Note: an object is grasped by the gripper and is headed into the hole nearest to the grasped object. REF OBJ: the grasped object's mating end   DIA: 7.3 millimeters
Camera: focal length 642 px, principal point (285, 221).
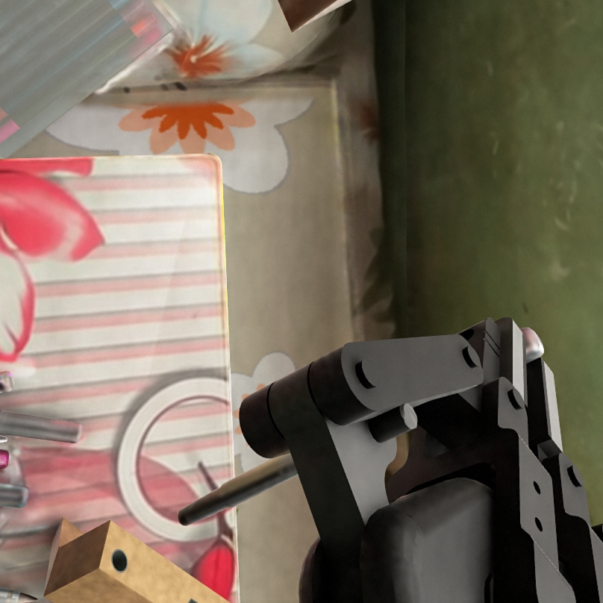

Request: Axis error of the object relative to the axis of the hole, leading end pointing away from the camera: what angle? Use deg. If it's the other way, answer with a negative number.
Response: 7
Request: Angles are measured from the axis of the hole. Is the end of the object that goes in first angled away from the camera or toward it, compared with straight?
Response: away
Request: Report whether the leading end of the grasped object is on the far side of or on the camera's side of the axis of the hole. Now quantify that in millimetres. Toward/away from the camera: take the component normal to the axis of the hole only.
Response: 1.4 mm to the far side
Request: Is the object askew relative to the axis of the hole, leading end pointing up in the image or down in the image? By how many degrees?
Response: 1° up
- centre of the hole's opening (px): (119, 560)
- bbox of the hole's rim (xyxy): [112, 550, 126, 571]
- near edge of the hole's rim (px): (113, 564)
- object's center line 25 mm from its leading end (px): (227, 495)
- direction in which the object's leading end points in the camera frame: [-0.75, 0.53, 0.40]
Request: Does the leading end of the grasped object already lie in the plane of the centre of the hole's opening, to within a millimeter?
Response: no
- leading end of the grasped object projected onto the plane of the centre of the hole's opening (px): (118, 551)
